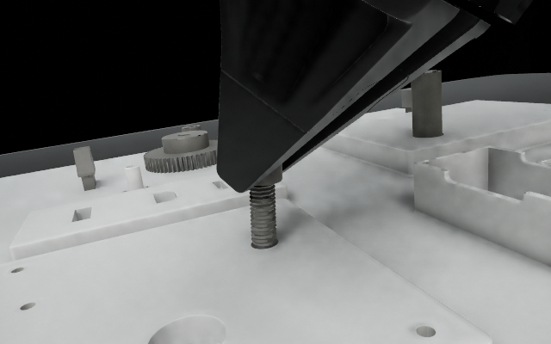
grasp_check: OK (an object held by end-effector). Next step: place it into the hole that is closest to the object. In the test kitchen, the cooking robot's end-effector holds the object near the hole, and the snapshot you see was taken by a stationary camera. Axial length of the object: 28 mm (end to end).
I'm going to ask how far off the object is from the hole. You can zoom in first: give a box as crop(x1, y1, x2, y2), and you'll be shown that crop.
crop(200, 160, 320, 280)
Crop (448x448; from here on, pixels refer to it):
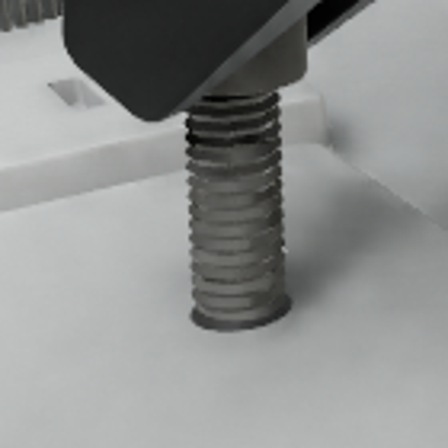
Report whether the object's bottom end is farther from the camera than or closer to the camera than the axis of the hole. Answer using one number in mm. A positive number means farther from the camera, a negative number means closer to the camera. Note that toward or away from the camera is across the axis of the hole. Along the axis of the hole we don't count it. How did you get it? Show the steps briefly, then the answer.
Bottom at (238, 301), hole at (241, 307)
Gap along the axis ≈ 1.5 mm
Pushed straight in, it lands at (241, 317)
Its miss has a component of 9.5 px closer to the camera
Scale that way ≈ 4.73 px/mm
Offset = 9.5 / 4.73 = 2.0 mm
Answer: -2.0
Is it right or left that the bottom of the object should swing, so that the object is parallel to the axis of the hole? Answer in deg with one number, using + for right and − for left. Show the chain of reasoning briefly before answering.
Bottom at (238, 301)
20 mm back along its center line: (231, 78)
If it were straight, that would be at (209, 80)
The difference has a component of 21.7 px right
At about 12.02 px/mm, that's 21.7 / 12.02 = 1.8 mm
Its tail end leans asin(1.8 / 20) = 5° that way, so its bottom points left
Answer: 5
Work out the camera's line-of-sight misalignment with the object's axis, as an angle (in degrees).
67
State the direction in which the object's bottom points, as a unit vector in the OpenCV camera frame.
[0.03, 0.97, 0.25]
